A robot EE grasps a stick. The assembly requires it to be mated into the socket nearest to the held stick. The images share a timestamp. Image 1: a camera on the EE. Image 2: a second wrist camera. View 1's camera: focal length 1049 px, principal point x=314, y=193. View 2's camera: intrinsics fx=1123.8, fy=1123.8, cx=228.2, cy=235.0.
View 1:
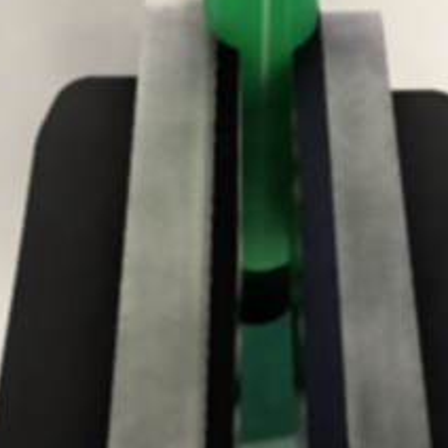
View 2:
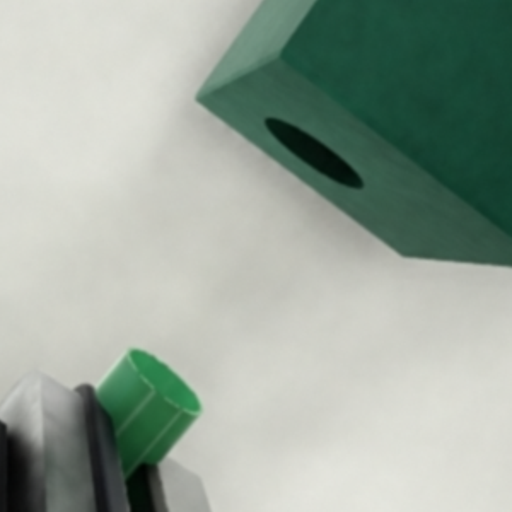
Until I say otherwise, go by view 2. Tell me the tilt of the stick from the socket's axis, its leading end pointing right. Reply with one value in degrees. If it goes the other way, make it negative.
+6
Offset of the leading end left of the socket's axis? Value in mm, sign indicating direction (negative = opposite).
-0.6
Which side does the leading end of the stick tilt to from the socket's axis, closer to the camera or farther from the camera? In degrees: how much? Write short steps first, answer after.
If it were straight, the stick would be seen about 91° from end-on
It's seen about 106° from end-on
Its tail end leans 106 - 91 = 15° farther from the camera, so its leading end points closer to the camera
So: closer, 15°
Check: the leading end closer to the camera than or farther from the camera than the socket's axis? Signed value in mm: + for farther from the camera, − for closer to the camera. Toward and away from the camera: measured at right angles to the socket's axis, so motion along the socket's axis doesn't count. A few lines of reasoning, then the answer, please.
View 2: leading end at x=165, y=380, socket at x=313, y=153
View 1: leading end at x=258, y=233, socket at x=253, y=281
Let g be the gap along the axis, d the offset away from view 2's camera, and s the offset to the right in view 2
s ≈ 0.6 mm
In view 2 it looks 21.8 mm out along the axis: 0.98 g + 0.22 d = 21.8
In view 1 it looks 4.3 mm out along the axis: 0.29 g + 0.89 d - 0.35 s = 4.3
Solving: g = 22.8 mm, d = -2.4 mm
So: -2.4
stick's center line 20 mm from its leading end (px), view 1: x=263, y=77
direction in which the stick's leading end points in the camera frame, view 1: [-0.06, 0.61, 0.79]
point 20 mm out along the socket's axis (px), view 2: x=180, y=347
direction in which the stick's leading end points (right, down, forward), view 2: [0.64, -0.75, -0.14]
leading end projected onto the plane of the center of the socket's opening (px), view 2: x=322, y=152
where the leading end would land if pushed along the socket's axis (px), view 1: x=256, y=303
